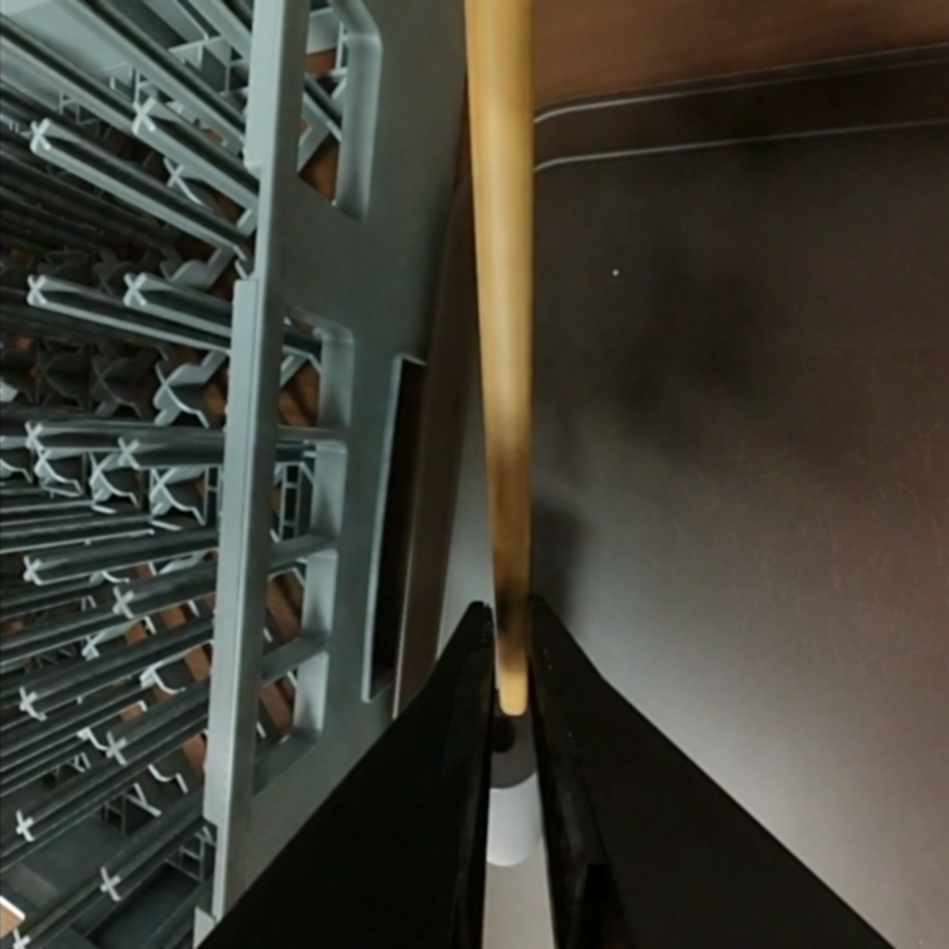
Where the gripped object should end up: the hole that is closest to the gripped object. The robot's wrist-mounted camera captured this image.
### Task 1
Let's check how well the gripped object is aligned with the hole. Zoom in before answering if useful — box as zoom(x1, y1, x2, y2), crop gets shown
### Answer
zoom(420, 630, 570, 780)
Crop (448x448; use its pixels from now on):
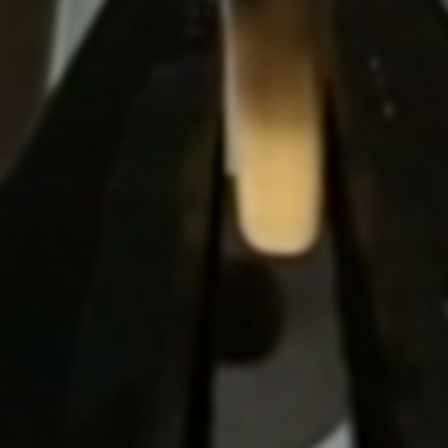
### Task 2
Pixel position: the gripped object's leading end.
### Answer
[280, 218]
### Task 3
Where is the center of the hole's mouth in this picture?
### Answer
[231, 310]
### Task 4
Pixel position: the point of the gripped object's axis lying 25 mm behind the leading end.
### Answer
[276, 41]
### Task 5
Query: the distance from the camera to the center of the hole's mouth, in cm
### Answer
14.2 cm
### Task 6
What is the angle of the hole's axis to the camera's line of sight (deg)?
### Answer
27 deg
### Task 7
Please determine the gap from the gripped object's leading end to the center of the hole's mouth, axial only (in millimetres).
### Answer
11 mm
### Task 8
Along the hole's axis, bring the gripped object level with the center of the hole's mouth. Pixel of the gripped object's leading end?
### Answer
[282, 281]
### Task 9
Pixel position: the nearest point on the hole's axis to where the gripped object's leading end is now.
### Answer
[227, 247]
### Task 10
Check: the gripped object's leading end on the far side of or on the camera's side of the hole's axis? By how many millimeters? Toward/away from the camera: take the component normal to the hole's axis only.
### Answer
Far side, 2 mm
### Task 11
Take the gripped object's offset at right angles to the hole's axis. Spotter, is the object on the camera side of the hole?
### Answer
No
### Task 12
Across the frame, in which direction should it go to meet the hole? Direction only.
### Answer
left
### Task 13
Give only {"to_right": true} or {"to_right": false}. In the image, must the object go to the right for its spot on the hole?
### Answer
{"to_right": false}
